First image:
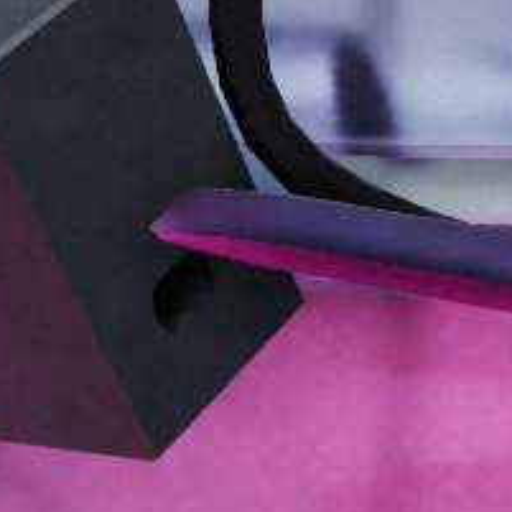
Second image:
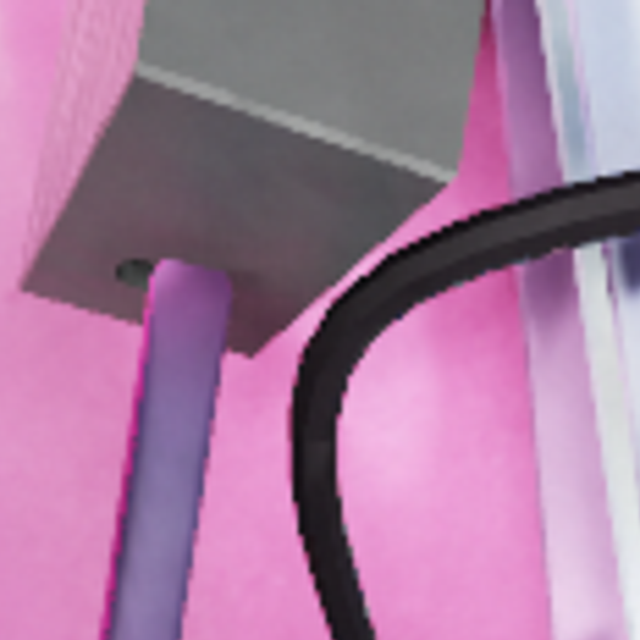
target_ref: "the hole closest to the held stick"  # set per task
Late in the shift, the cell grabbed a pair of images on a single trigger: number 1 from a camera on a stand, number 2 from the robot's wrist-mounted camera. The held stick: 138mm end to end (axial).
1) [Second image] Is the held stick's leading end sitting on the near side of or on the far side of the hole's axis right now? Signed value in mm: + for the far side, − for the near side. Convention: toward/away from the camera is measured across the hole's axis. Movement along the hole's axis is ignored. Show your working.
The second image: leading end at (194, 266), hole at (161, 280)
The first image: leading end at (169, 211), hole at (184, 291)
Let g be the gap along the axis, d the offset away from the second image's camera, and s the offset to the right in the second image
s ≈ 2.7 mm
In the second image it looks -1.6 mm out along the axis: 0.91 g + 0.42 d = -1.6
In the first image it looks -7.0 mm across the axis (down is positive): 0.61 d - 0.79 s = -7.0
Solving: g = 1.9 mm, d = -8.0 mm
=> -8.0

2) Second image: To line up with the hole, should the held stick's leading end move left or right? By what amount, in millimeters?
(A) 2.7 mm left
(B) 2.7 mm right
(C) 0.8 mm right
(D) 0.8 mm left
A

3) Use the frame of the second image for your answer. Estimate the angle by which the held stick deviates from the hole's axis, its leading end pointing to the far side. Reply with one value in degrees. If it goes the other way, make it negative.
-12

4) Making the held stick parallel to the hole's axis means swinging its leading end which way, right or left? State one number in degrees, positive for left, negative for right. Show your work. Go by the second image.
Leading end at (194, 266)
20 mm back along its center line: (160, 502)
If it were straight, that would be at (157, 493)
The difference has a component of 4.5 px right
At about 11.58 px/mm, that's 4.5 / 11.58 = 0.4 mm
Its rear end leans asin(0.4 / 20) = 1° that way, so its leading end points left
=> -1

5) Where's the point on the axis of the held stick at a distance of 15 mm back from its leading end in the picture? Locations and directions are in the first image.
(313, 236)

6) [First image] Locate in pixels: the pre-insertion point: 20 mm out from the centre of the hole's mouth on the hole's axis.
(355, 302)

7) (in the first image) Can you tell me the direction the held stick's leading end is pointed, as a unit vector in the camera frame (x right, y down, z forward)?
[-0.90, -0.19, 0.39]

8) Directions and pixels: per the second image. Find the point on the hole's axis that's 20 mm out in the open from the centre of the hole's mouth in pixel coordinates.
(126, 492)

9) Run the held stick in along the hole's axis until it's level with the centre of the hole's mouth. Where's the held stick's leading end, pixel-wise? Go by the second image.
(198, 244)

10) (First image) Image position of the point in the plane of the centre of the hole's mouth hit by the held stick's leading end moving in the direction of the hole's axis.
(152, 210)
